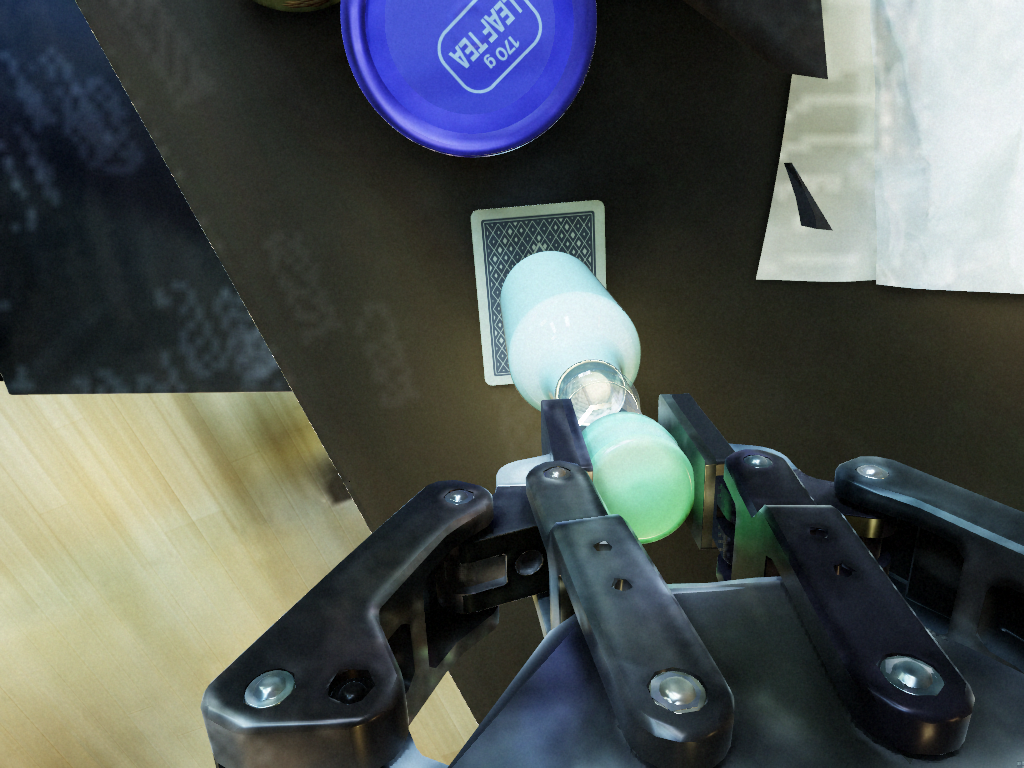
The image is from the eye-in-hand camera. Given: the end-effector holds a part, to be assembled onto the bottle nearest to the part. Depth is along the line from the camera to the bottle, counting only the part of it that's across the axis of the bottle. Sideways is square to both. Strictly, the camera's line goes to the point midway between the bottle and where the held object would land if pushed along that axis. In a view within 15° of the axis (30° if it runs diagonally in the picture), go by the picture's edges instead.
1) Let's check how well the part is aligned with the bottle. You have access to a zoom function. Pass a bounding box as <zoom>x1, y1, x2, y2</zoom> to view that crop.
<zoom>480, 290, 720, 530</zoom>
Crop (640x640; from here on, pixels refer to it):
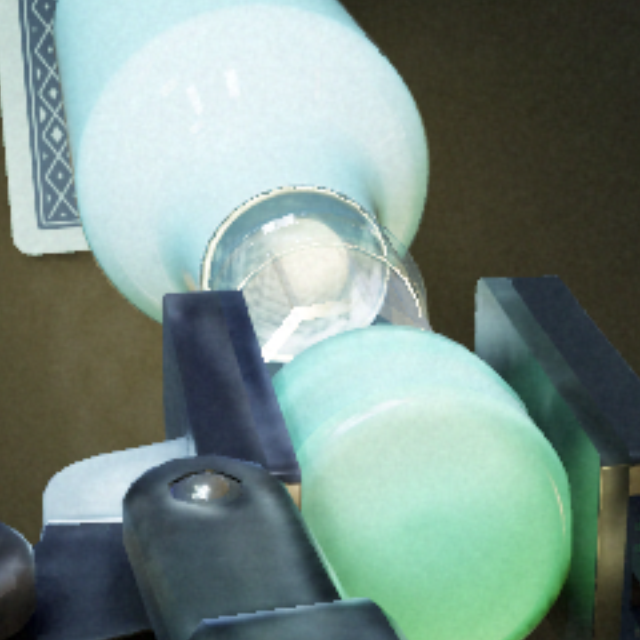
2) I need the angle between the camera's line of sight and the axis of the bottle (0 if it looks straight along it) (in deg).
27
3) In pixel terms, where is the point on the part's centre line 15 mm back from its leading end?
(414, 517)
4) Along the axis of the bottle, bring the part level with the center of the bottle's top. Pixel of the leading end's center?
(340, 372)
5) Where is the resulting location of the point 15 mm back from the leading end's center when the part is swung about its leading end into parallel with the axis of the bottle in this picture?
(417, 545)
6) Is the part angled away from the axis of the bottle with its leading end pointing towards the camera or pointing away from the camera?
away
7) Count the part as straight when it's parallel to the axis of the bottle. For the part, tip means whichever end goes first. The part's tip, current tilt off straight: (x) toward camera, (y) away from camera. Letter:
y
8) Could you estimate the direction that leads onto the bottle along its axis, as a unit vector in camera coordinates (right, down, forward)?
[-0.05, -0.35, 0.94]
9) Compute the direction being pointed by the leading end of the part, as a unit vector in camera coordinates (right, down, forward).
[-0.02, -0.19, 0.98]
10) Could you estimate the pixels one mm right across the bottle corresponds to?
10.0
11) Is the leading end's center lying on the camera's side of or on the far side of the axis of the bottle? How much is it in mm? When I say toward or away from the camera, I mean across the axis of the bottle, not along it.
1.9 mm to the camera's side
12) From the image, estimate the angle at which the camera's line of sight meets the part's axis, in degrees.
20
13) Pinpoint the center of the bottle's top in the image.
(345, 389)
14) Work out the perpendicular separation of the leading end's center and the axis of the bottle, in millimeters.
1.9
